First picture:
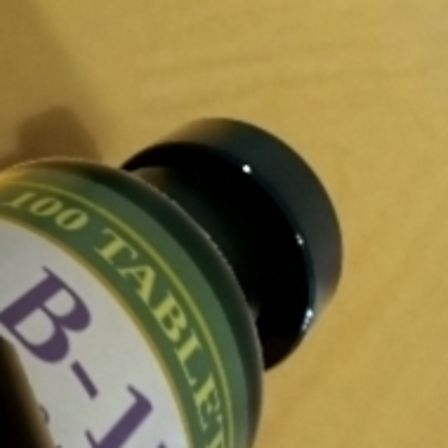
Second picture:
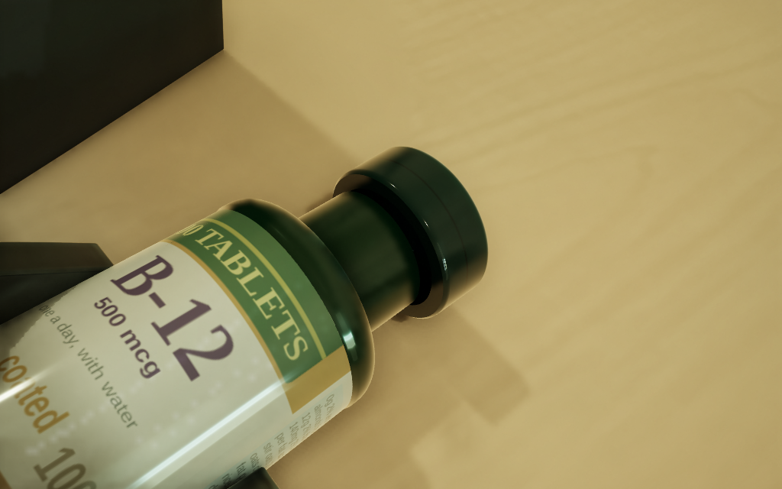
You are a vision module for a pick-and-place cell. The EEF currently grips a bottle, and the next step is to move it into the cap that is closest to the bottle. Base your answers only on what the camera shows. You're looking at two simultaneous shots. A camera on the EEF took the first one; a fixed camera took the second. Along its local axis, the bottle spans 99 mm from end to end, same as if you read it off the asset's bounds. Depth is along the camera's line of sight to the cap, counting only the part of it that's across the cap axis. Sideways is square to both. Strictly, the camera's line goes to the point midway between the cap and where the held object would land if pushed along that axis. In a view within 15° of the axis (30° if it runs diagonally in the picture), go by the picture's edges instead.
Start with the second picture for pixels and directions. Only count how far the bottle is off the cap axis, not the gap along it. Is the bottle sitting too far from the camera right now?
Yes
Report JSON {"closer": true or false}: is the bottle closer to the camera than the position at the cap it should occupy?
{"closer": false}
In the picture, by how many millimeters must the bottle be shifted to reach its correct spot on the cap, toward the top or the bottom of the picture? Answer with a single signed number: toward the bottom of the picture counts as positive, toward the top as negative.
+1.0 mm
